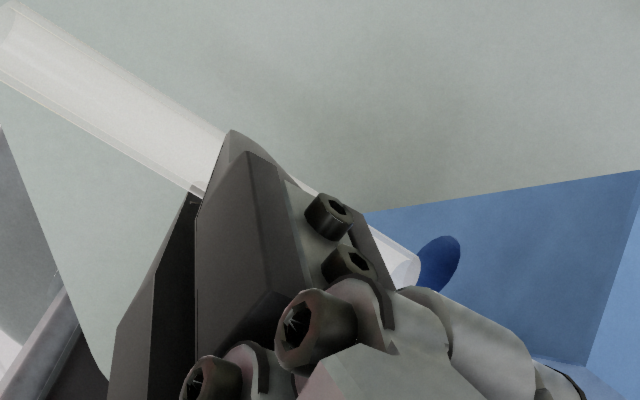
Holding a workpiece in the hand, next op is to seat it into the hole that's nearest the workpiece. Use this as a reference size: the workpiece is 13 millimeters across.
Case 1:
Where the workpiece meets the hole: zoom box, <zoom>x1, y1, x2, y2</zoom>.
<zoom>310, 190, 520, 400</zoom>
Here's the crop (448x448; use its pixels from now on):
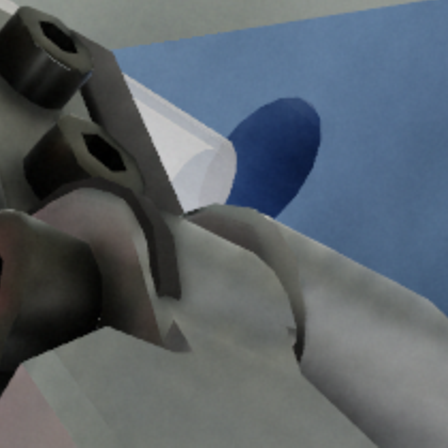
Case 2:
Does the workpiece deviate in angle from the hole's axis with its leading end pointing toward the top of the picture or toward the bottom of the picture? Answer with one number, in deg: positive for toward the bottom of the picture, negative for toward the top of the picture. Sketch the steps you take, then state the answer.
Leading end at (192, 192)
10 mm back along its center line: (115, 145)
If it were straight, that would be at (119, 140)
The difference has a component of 6.6 px toward the bottom of the picture
At about 10.17 px/mm, that's 6.6 / 10.17 = 0.6 mm
Its tail end leans asin(0.6 / 10) = 3° that way, so its leading end points toward the top of the picture
So: -3
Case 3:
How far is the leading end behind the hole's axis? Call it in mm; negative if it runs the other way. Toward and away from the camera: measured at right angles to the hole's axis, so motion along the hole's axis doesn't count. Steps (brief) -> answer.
Leading end at (192, 192), hole at (257, 166)
Gap along the axis ≈ 7.0 mm
Pushed straight in, it lands at (241, 227)
Its miss has a component of 23.0 px toward the viewer
Scale that way ≈ 5.28 px/mm
Offset = 23.0 / 5.28 = 4.4 mm
So: -4.4
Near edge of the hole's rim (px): (297, 193)
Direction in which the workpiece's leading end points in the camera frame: [0.81, 0.51, 0.30]
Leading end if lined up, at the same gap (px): (210, 131)
